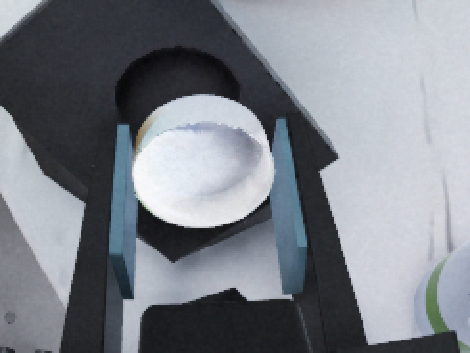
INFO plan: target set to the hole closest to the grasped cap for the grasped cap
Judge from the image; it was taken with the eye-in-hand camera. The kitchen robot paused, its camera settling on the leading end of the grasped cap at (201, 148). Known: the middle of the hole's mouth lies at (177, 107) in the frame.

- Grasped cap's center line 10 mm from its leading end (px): (202, 170)
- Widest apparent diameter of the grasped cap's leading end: 130 px
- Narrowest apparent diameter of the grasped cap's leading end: 101 px
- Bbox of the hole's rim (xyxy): [112, 47, 242, 160]
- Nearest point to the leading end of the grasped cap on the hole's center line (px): (178, 131)
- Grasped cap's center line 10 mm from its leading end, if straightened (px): (202, 167)

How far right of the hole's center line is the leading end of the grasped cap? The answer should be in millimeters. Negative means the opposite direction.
6.3

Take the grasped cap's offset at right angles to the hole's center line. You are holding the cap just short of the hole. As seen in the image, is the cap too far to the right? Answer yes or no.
Yes

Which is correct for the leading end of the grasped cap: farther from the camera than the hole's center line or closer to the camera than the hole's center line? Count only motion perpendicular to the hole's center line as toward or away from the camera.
Farther

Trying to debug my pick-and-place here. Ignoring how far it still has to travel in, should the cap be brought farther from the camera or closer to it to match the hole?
Closer

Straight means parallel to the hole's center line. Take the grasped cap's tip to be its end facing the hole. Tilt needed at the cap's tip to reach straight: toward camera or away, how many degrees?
Away, 6°

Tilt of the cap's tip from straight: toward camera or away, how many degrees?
Toward, 6°
